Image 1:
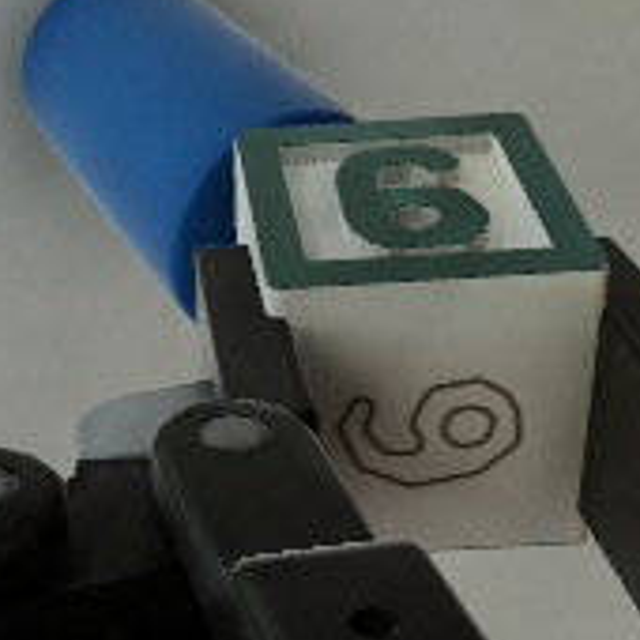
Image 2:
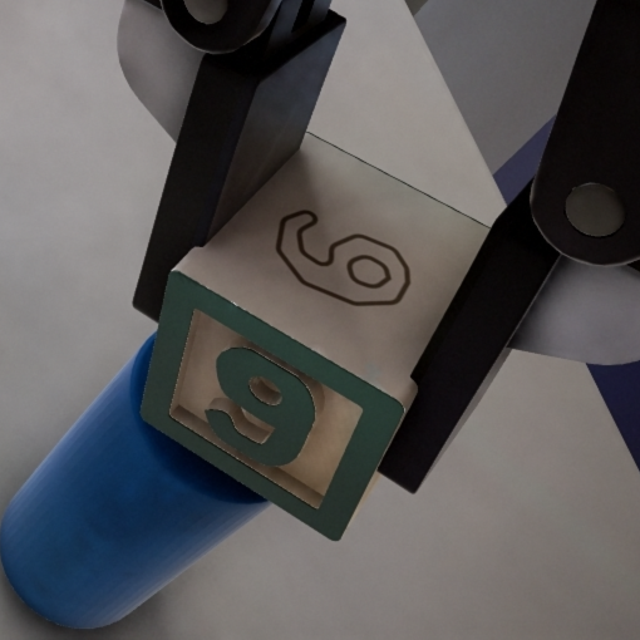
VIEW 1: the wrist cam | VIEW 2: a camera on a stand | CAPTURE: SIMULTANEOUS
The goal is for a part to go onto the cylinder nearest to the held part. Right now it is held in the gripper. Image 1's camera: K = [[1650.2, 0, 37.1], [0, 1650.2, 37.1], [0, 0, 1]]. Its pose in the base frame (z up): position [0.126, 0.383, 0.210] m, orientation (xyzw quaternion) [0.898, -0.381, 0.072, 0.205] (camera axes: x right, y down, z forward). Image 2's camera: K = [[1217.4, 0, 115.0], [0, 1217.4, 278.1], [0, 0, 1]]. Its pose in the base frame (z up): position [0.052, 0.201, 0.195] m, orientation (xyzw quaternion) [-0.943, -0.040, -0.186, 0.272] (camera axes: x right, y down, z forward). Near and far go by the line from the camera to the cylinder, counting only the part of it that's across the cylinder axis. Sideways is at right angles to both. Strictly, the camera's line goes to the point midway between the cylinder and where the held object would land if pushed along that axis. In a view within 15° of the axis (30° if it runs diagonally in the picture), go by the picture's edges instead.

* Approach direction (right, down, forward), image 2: [-0.37, 0.50, 0.78]
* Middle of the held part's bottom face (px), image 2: (293, 402)
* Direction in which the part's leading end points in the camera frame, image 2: [-0.10, 0.64, 0.76]
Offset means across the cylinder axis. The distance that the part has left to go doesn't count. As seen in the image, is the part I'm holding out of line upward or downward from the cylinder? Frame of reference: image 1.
upward
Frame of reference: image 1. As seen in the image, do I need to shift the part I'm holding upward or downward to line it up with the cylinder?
downward
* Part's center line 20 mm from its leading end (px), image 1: (413, 356)
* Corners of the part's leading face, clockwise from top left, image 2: (255, 280), (439, 387), (337, 545), (138, 417)
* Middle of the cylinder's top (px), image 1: (294, 238)
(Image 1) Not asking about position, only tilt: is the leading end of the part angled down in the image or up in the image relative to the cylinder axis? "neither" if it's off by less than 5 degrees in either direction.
Up
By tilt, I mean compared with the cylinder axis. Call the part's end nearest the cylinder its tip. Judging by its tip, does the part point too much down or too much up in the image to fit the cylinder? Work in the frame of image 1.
up
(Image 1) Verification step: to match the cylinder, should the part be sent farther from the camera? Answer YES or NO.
NO
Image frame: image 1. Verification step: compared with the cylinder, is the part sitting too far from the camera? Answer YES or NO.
YES
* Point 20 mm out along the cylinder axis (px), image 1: (381, 324)
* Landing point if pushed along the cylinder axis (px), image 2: (266, 424)
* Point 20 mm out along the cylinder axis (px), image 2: (301, 335)
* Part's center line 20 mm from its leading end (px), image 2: (328, 309)
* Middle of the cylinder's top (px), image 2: (230, 402)
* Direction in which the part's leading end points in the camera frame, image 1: [0.00, -0.41, 0.91]
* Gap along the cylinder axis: 7.5 mm
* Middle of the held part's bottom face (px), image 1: (375, 245)
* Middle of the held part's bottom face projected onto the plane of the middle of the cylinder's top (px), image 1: (343, 216)
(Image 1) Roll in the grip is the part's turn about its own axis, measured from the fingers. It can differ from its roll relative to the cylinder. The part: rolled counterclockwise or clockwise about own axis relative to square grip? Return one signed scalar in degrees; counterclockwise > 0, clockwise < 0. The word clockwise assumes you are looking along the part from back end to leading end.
1.7
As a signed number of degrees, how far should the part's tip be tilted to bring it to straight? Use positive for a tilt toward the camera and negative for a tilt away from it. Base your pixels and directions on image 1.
+8.3°
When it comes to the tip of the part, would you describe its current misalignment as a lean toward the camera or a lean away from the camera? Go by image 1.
Away
